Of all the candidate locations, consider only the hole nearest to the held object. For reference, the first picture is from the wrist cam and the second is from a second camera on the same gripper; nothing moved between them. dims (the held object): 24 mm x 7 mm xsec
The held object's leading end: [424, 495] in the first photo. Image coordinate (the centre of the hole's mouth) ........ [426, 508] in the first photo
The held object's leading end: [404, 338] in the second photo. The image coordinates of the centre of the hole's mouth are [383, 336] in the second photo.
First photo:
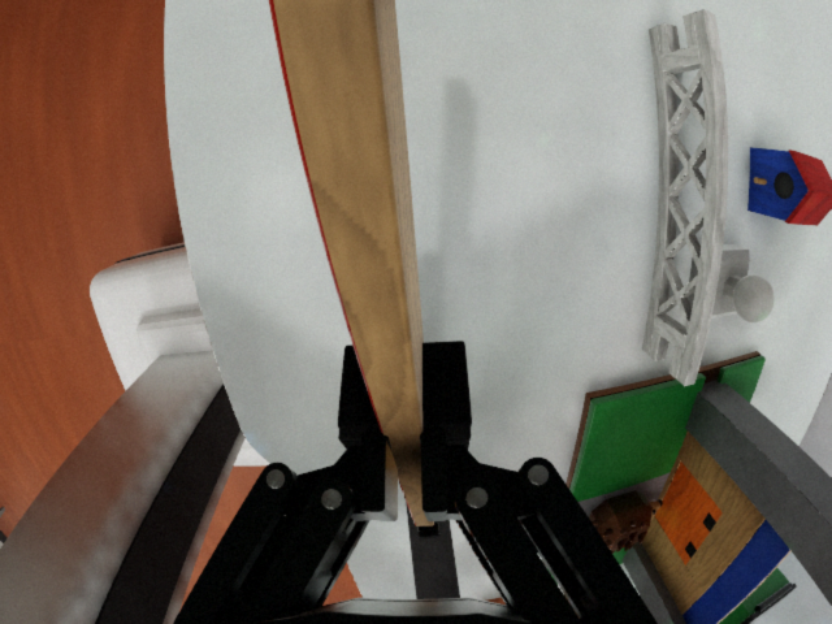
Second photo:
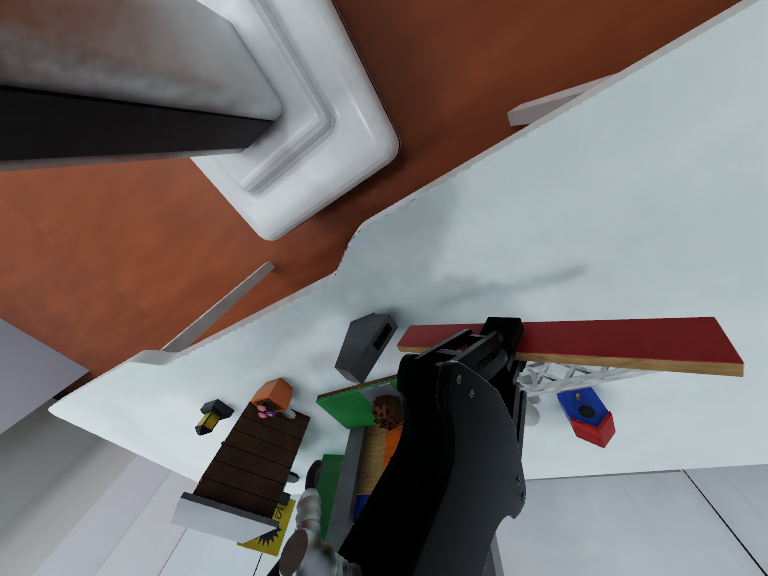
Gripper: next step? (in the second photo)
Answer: Tilt the held object's rear end 3° toward the bottom of the picture, pivoting on its leading end. Turn it 6° counterclockwise, as seen from its rear end. Then slide it straight in.
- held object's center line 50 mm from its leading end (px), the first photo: [415, 446]
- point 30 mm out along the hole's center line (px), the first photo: [424, 494]
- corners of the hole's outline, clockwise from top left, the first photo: [412, 481], [432, 479], [440, 535], [418, 537]
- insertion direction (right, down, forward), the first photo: [0.04, 0.64, 0.77]
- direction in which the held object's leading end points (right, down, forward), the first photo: [0.06, 0.68, 0.73]
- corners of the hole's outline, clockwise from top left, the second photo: [387, 322], [392, 328], [378, 351], [372, 344]
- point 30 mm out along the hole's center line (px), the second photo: [409, 338]
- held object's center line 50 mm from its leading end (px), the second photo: [463, 339]
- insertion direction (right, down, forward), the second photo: [-0.69, 0.08, 0.72]
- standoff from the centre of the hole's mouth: 25.6 mm
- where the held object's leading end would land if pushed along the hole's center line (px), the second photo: [383, 336]
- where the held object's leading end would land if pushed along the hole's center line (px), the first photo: [425, 507]
